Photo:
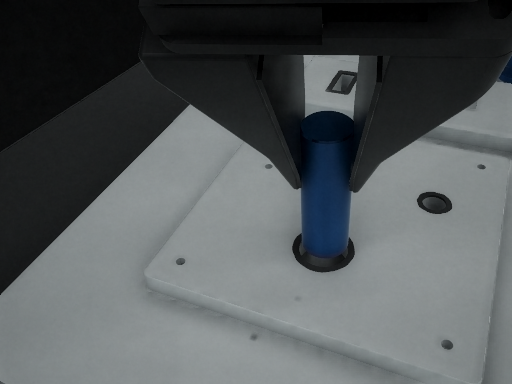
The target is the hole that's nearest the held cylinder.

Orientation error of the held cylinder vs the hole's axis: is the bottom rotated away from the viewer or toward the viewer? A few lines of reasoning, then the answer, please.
Bottom at [324, 241]
30 mm back along its center line: [326, 177]
If it were straight, that would be at [327, 174]
The difference has a component of 2.7 px toward the viewer
At about 1.99 px/mm, that's 2.7 / 1.99 = 1.4 mm
Its tail end leans asin(1.4 / 30) = 3° that way, so its bottom points away from the viewer
So: Away
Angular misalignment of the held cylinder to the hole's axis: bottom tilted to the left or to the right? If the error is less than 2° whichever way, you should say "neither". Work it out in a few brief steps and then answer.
Bottom at [324, 241]
30 mm back along its center line: [326, 177]
If it were straight, that would be at [327, 174]
The difference has a component of 1.3 px to the left
At about 3.22 px/mm, that's 1.3 / 3.22 = 0.4 mm
Its tail end leans asin(0.4 / 30) = 1° that way, so its bottom points to the right
So: neither
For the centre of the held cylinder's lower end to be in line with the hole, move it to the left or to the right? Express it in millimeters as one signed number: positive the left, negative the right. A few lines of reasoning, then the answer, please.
Bottom at [324, 241], hole at [323, 248]
Gap along the axis ≈ 2.6 mm
Pushed straight in, it lands at [324, 246]
Its miss has a component of 1.1 px to the right
Scale that way ≈ 2.85 px/mm
Offset = 1.1 / 2.85 = 0.4 mm
So: 0.4
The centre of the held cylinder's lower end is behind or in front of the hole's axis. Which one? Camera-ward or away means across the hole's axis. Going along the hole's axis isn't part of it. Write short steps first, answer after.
Bottom at [324, 241], hole at [323, 248]
Gap along the axis ≈ 2.6 mm
Pushed straight in, it lands at [324, 246]
Its miss has a component of 1.8 px away from the viewer
Scale that way ≈ 2.05 px/mm
Offset = 1.8 / 2.05 = 0.9 mm
So: Behind
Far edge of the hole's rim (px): [324, 231]
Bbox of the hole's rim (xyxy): [299, 231, 347, 267]
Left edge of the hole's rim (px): [299, 247]
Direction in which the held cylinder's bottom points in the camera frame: [0.08, 0.73, 0.68]
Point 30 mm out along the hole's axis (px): [326, 182]
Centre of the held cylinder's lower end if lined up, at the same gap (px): [323, 243]
